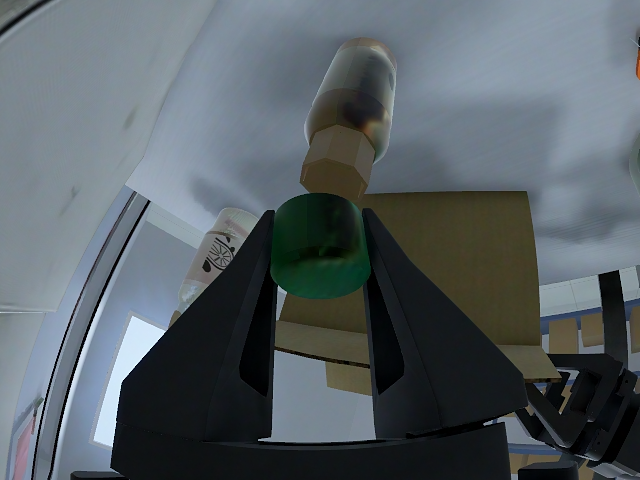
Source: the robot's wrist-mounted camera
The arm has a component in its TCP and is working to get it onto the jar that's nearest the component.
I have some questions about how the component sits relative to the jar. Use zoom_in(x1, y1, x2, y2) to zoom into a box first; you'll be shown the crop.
zoom_in(240, 100, 420, 280)
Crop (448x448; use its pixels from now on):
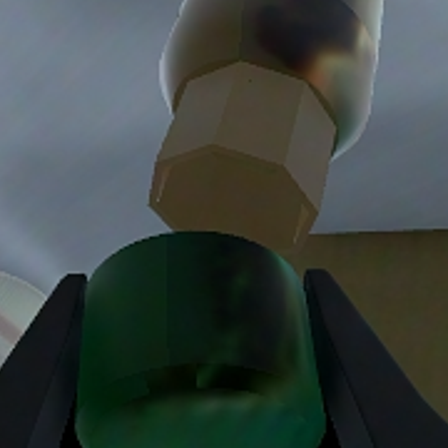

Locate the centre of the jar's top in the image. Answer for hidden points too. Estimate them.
[230, 209]

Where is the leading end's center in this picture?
[195, 308]

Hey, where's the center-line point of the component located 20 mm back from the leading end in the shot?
[197, 428]

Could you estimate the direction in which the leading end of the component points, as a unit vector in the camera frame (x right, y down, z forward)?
[-0.02, -0.80, 0.60]

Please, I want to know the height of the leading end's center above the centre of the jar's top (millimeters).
16 mm

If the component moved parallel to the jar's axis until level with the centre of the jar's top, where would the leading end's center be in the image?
[220, 223]

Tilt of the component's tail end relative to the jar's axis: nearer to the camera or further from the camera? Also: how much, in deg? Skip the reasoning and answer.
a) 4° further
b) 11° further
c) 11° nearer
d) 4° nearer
c

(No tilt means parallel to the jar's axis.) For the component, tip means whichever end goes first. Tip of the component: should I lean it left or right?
Right.

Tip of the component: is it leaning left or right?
Left.

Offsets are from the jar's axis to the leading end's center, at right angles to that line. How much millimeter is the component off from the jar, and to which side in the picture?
1 mm to the left

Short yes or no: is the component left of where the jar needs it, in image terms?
Yes

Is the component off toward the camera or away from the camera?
away from the camera

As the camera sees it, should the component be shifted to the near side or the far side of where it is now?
the near side

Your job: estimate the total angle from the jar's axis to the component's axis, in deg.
18°
